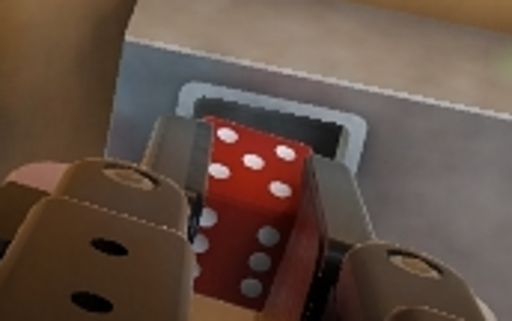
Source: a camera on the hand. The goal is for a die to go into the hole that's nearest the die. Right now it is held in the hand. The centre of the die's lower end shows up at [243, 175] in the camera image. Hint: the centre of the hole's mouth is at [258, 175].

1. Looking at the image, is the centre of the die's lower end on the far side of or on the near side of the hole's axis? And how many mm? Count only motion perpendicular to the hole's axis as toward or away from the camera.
near side, 2.3 mm

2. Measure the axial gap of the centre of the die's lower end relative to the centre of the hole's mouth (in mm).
3.5 mm

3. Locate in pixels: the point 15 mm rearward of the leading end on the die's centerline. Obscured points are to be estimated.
[229, 250]

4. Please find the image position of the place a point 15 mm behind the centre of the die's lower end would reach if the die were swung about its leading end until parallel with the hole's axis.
[231, 257]

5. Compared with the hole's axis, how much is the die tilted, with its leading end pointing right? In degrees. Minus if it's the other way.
1.5

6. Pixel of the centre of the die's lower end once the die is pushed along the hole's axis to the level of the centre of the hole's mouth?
[246, 158]

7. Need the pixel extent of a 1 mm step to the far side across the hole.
6.1

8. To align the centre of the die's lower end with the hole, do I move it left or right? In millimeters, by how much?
right, 1.9 mm

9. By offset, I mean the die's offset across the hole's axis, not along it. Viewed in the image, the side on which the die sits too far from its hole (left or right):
Left

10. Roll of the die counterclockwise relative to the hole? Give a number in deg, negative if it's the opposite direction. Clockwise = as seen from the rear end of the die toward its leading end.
-4.8

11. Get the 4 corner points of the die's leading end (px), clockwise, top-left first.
[203, 109], [316, 144], [283, 239], [173, 205]

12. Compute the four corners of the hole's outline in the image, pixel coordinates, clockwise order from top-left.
[194, 93], [352, 126], [320, 253], [169, 221]
